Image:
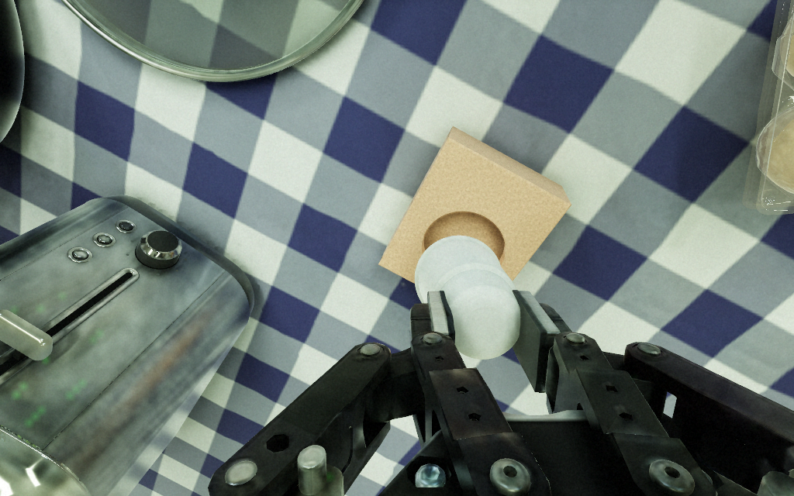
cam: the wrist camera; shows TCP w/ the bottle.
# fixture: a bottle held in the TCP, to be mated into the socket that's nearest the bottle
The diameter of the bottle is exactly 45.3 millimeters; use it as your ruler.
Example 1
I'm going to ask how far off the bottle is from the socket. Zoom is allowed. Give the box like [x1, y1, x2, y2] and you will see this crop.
[230, 136, 590, 496]
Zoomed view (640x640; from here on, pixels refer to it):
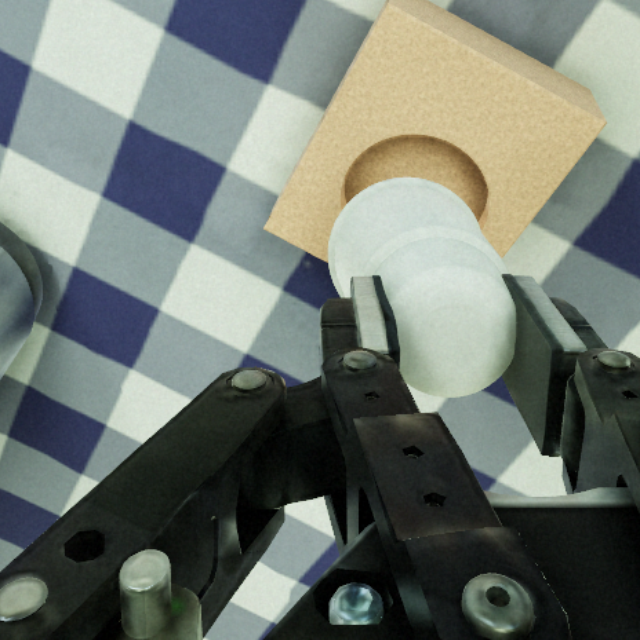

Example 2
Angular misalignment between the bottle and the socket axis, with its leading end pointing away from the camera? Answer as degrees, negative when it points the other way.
17

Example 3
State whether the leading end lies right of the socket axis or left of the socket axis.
Left

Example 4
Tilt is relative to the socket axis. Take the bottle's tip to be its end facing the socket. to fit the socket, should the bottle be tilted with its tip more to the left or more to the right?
right

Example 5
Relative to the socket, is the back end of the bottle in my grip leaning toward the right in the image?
Yes

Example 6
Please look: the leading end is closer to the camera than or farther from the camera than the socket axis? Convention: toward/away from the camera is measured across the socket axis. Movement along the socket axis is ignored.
Closer
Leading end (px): (404, 252)
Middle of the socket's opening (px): (413, 203)
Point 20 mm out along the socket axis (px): (410, 231)
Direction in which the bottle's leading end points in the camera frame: [0.00, -0.17, 0.99]
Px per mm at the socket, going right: 3.0
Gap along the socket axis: 37 mm
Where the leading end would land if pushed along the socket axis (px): (411, 197)
